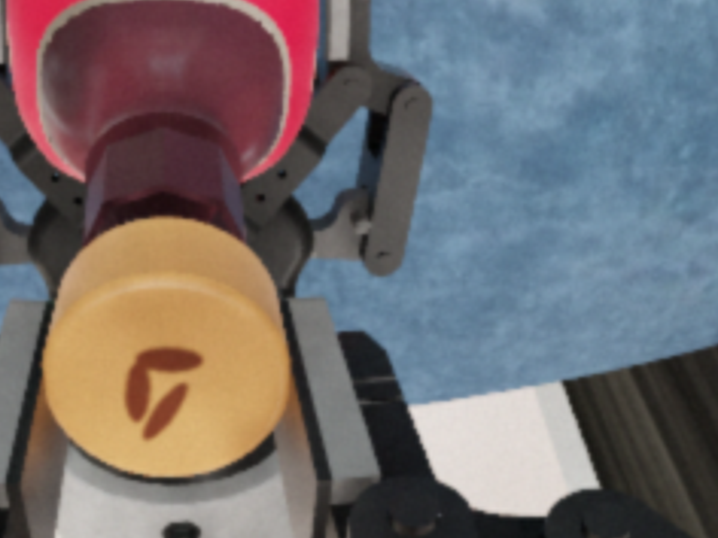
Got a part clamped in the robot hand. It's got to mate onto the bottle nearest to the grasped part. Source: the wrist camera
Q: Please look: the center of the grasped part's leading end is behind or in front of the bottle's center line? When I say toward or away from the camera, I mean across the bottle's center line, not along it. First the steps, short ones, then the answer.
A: Leading end at (167, 317), bottle at (164, 245)
Gap along the axis ≈ 16.9 mm
Pushed straight on, it lands at (166, 233)
Its miss has a component of 11.5 px toward the viewer
Scale that way ≈ 4.67 px/mm
Offset = 11.5 / 4.67 = 2.5 mm
=> in front
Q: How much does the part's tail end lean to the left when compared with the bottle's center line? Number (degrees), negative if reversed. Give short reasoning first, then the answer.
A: Leading end at (167, 317)
10 mm back along its center line: (166, 353)
If it were straight, that would be at (169, 374)
The difference has a component of 1.9 px to the left
At about 7.89 px/mm, that's 1.9 / 7.89 = 0.2 mm
Its tail end leans asin(0.2 / 10) = 1° that way, so its leading end points to the right
=> 1
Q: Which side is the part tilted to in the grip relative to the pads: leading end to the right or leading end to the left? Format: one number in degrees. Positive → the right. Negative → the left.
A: 1
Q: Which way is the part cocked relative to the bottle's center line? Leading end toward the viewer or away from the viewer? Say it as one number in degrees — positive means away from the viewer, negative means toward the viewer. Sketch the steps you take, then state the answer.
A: Leading end at (167, 317)
10 mm back along its center line: (166, 353)
If it were straight, that would be at (169, 374)
The difference has a component of 16.4 px toward the viewer
At about 4.69 px/mm, that's 16.4 / 4.69 = 3.5 mm
Its tail end leans asin(3.5 / 10) = 20° that way, so its leading end points away from the viewer
=> 20
